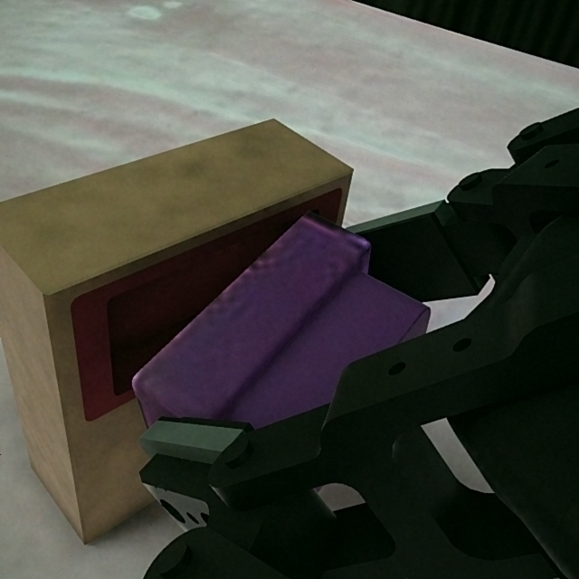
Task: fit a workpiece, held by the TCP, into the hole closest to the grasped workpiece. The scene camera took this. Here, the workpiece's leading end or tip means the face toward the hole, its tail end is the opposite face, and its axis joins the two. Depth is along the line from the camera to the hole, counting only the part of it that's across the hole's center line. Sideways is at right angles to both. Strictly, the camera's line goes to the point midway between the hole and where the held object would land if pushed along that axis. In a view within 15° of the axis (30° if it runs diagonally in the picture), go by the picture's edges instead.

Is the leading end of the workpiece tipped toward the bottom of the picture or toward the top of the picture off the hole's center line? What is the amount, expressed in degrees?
down, 10 degrees

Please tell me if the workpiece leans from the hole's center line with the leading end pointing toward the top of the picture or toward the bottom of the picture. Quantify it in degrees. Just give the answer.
down, 10 degrees

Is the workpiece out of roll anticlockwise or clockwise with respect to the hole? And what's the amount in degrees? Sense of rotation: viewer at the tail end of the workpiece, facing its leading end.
anticlockwise, 11 degrees

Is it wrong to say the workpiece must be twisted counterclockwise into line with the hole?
Yes

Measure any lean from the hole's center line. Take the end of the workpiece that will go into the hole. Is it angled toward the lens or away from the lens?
Toward the lens
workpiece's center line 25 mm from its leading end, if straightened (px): [303, 389]
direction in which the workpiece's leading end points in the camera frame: [-0.80, -0.45, 0.39]

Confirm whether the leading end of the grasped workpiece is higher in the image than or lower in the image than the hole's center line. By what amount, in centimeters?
lower, 0.3 cm

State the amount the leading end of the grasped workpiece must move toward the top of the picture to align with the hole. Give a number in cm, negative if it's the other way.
0.3

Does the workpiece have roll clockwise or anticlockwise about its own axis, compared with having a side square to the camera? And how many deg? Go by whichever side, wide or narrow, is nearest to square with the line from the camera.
clockwise, 29 degrees
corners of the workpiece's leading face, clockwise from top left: [129, 379], [310, 207], [308, 288], [153, 451]

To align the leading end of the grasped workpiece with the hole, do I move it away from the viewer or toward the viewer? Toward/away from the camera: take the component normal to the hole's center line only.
away
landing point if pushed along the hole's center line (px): [208, 301]
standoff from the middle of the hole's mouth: 1.1 cm
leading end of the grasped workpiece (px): [234, 326]
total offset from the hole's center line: 0.5 cm
